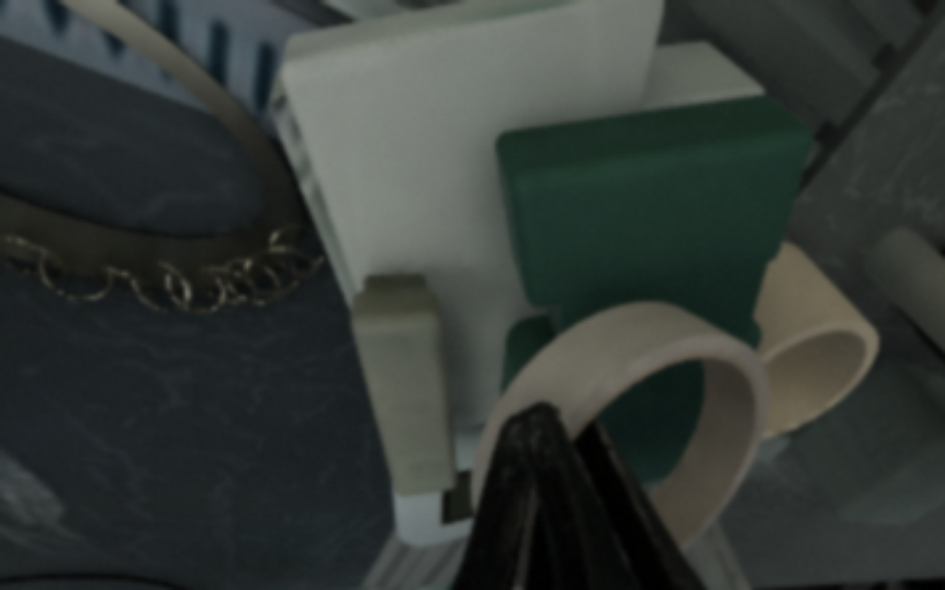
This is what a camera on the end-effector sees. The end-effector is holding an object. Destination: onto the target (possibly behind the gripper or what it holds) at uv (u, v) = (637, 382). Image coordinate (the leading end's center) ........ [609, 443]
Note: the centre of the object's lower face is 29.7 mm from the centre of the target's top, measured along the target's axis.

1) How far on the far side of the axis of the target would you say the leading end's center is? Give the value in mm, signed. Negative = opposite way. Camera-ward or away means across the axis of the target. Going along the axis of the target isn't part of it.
-15
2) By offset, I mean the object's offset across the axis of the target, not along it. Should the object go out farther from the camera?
Yes
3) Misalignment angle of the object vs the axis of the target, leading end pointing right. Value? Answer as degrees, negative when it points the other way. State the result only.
-22
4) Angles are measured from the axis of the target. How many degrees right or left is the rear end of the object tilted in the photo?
22° right.
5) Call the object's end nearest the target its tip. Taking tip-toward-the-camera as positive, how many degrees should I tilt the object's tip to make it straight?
6 degrees
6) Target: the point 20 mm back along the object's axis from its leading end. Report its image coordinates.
[651, 482]
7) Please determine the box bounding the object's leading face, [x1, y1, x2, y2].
[471, 301, 718, 558]
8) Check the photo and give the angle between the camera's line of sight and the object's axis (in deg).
53°
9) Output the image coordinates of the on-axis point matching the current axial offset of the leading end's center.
[666, 448]
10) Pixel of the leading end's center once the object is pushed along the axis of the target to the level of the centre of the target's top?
[584, 374]
